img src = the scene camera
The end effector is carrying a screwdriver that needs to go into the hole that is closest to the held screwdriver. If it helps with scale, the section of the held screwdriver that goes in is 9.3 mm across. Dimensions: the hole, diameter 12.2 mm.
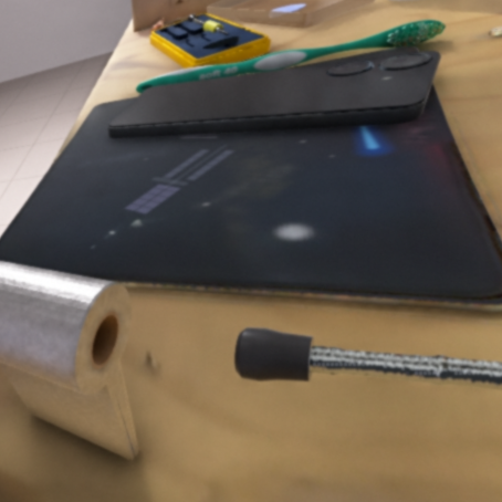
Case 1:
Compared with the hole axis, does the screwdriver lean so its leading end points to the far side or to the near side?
far side
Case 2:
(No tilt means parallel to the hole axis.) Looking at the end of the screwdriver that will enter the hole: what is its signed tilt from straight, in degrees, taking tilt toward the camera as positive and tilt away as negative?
-4°
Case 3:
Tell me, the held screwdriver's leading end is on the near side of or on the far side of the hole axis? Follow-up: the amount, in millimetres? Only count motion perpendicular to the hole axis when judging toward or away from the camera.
near side, 6.3 mm
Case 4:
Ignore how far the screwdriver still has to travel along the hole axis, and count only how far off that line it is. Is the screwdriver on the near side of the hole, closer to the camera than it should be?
Yes
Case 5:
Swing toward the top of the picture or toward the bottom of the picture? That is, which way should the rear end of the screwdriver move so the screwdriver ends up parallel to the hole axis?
down
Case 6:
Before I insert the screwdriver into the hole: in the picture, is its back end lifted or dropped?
Lifted
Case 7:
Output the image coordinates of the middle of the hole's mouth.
x=105, y=340
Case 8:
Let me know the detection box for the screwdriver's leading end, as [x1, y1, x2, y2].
[233, 327, 246, 378]
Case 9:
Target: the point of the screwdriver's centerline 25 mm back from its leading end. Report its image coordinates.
x=451, y=371
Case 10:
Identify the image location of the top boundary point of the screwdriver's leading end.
x=242, y=327
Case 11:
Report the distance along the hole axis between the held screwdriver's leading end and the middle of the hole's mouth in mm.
27.3 mm
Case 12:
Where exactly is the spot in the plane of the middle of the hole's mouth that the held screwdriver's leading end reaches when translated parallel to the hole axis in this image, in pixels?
x=100, y=317
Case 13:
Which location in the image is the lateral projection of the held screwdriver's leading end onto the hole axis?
x=237, y=377
